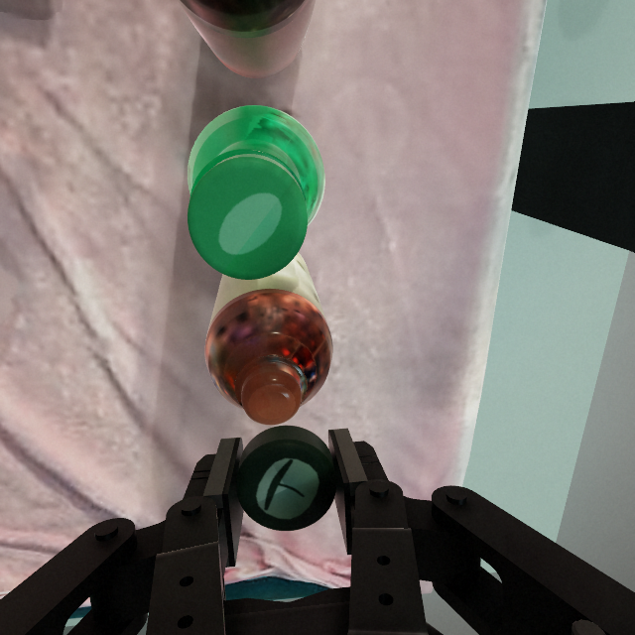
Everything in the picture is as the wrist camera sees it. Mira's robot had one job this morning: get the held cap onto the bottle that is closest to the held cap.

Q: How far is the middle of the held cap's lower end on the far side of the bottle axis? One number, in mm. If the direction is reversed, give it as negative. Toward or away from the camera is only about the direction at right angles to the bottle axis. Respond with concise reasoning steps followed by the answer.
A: Leading end at (287, 465), bottle at (271, 405)
Gap along the axis ≈ 42.1 mm
Pushed straight on, it lands at (282, 396)
Its miss has a component of 8.9 px closer to the camera
Scale that way ≈ 2.01 px/mm
Offset = 8.9 / 2.01 = 4.4 mm
Answer: -4.4

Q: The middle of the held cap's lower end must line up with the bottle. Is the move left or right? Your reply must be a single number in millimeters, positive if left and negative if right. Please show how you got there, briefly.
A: Leading end at (287, 465), bottle at (271, 405)
Gap along the axis ≈ 42.1 mm
Pushed straight on, it lands at (282, 396)
Its miss has a component of 11.1 px right
Scale that way ≈ 2.38 px/mm
Offset = 11.1 / 2.38 = 4.7 mm
Answer: 4.7

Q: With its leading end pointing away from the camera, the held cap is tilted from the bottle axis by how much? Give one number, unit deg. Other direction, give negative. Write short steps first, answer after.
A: Leading end at (287, 465)
10 mm back along its center line: (287, 480)
If it were straight, that would be at (288, 487)
The difference has a component of 6.6 px closer to the camera
At about 2.47 px/mm, that's 6.6 / 2.47 = 2.7 mm
Its tail end leans asin(2.7 / 10) = 16° that way, so its leading end points farther from the camera
Answer: 16

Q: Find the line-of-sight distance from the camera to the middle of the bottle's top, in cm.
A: 19.4 cm

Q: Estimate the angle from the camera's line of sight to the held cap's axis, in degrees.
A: 26°
